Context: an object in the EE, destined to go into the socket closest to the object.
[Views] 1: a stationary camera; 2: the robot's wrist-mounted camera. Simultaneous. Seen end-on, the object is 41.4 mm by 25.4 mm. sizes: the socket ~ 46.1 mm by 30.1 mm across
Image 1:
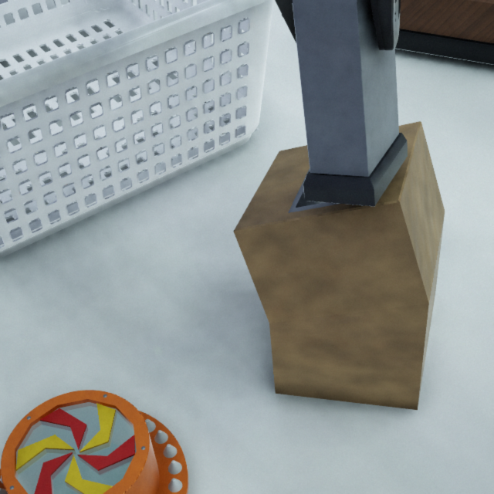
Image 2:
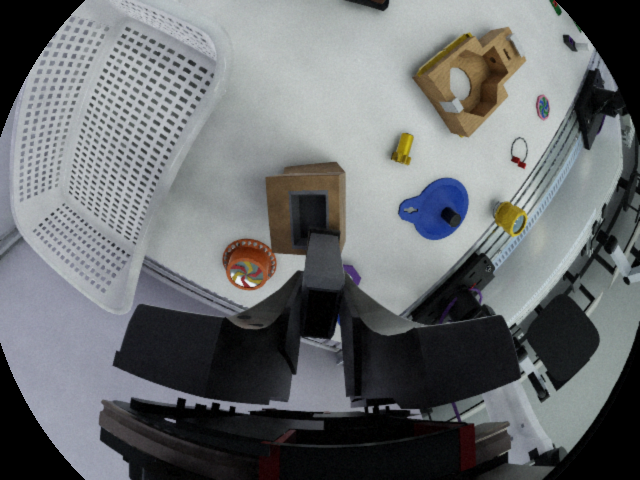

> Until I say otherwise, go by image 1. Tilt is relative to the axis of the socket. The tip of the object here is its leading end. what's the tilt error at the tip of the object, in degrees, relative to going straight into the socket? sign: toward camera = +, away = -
-2.7°

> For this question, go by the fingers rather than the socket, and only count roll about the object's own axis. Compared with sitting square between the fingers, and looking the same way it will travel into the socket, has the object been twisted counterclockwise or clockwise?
clockwise

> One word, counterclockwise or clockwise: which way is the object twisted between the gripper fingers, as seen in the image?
clockwise

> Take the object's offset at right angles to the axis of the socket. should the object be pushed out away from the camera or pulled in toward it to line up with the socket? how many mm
pushed out away from the camera, 27 mm

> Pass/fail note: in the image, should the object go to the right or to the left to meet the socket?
To the left

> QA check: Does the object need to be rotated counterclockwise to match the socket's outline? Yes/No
Yes

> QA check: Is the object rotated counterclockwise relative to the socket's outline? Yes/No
No

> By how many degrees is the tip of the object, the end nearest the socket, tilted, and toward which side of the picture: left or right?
11.4° to the left

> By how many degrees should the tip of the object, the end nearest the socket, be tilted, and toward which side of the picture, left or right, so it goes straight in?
11.4° to the right
